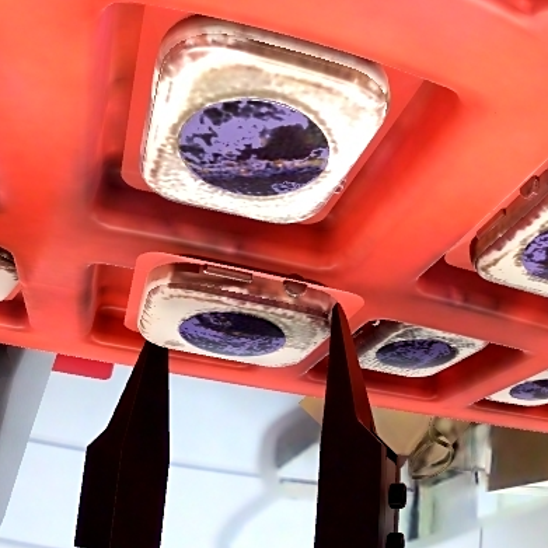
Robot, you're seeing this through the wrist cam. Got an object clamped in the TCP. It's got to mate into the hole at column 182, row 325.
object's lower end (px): [235, 299]
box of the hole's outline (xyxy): [82, 261, 313, 369]
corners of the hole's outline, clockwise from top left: [82, 261], [313, 303], [251, 369], [83, 341]
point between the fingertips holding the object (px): [242, 317]
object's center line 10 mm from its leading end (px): [232, 336]
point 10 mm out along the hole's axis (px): [177, 357]
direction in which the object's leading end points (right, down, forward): [0.15, -0.92, 0.37]
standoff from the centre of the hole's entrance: 1.4 mm
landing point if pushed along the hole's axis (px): [236, 294]
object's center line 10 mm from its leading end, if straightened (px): [232, 337]
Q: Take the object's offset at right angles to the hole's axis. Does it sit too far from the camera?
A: No.
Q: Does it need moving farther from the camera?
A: Yes.
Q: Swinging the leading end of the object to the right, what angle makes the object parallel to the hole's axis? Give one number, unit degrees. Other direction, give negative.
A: 0
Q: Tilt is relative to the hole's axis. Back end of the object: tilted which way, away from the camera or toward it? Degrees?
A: Toward the camera, 2°
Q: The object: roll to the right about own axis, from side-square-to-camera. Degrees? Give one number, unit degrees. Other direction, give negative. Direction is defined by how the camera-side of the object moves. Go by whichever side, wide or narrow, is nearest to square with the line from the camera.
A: 12
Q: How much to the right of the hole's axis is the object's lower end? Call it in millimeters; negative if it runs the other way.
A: 13.5
